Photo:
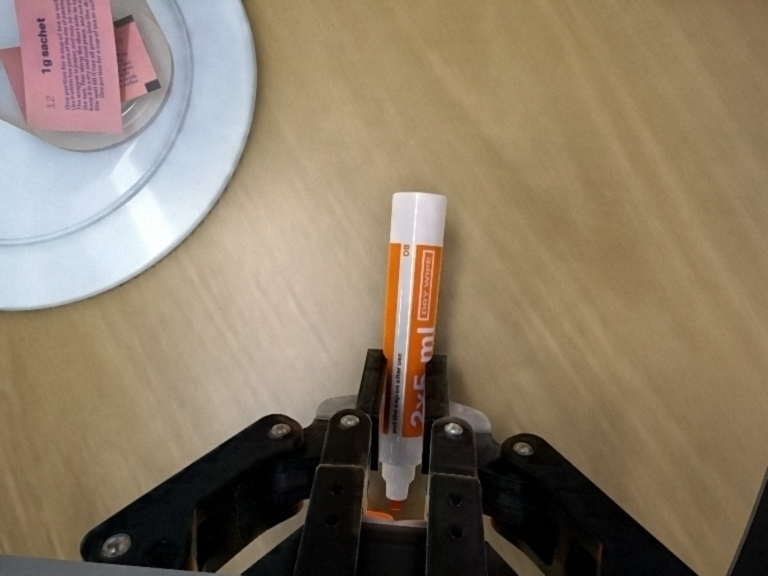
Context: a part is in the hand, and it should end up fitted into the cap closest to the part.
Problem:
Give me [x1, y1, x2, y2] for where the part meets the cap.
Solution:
[300, 420, 440, 560]
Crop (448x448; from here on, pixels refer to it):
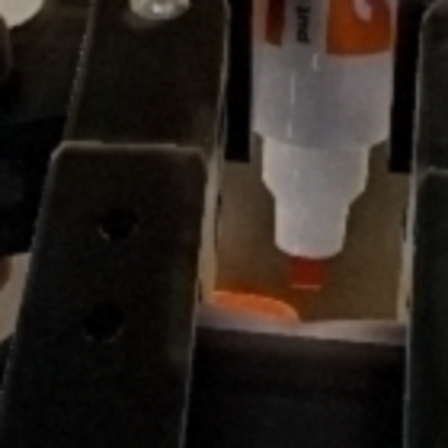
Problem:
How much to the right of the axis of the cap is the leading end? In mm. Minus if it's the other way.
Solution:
8.0
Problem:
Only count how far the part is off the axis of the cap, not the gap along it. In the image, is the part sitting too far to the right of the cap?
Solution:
Yes
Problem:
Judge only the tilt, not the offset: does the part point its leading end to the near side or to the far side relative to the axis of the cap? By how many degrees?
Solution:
far side, 11.7°
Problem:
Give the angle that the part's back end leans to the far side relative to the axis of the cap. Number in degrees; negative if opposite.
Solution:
-11.7
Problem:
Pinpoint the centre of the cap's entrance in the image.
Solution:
(231, 307)
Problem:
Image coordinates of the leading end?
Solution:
(304, 293)
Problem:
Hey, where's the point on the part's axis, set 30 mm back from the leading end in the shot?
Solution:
(325, 24)
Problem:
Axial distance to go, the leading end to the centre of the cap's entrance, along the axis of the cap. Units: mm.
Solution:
2.7 mm
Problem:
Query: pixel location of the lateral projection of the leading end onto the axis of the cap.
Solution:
(233, 282)
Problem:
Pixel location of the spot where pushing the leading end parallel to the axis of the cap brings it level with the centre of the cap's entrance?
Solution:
(303, 319)
